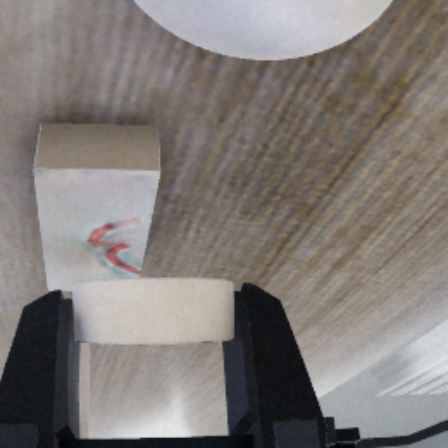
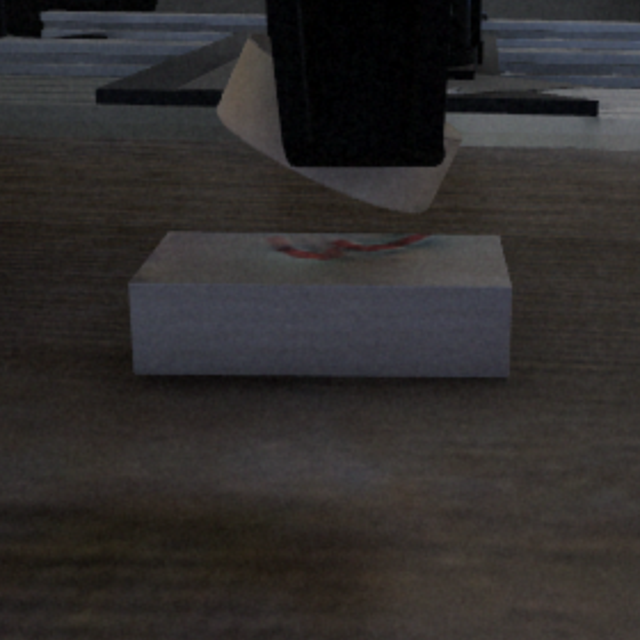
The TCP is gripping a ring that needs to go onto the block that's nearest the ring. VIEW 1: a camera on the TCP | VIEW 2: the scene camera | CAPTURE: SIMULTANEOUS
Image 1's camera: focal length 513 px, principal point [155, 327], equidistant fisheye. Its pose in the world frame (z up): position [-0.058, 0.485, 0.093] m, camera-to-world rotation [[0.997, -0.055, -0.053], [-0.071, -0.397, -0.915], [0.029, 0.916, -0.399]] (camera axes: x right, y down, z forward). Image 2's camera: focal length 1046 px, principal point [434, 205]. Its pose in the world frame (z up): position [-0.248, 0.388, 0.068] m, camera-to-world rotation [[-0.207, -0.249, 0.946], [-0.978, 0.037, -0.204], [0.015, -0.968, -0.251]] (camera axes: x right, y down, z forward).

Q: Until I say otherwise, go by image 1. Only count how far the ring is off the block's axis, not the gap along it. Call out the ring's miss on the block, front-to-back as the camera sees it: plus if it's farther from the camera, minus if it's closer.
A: -0.9 mm
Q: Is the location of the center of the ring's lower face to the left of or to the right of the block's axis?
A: Right
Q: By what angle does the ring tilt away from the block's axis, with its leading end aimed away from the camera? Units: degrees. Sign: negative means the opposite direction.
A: -25.4
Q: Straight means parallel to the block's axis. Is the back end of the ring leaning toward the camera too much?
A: No
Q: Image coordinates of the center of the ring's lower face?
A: [153, 282]
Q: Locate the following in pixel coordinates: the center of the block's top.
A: [94, 241]
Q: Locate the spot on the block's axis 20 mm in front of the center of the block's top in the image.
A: [92, 307]
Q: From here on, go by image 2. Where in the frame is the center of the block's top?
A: [327, 256]
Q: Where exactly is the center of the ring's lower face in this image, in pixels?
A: [323, 159]
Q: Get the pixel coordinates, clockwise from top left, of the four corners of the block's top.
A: [167, 230], [499, 233], [514, 286], [123, 283]
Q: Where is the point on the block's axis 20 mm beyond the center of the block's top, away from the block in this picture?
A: [326, 139]
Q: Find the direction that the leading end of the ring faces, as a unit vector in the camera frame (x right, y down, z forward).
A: [-0.44, 0.88, 0.18]
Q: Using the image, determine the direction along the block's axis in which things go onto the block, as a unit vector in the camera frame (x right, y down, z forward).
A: [-0.02, 0.97, 0.25]
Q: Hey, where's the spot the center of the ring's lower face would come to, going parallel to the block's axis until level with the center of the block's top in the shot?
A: [324, 230]
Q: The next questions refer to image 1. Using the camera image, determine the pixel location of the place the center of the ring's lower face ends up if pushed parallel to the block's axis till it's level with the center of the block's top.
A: [151, 240]
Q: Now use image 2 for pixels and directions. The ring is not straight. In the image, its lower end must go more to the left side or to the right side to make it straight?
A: right
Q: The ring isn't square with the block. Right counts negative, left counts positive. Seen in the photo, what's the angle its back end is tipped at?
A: -25.4°
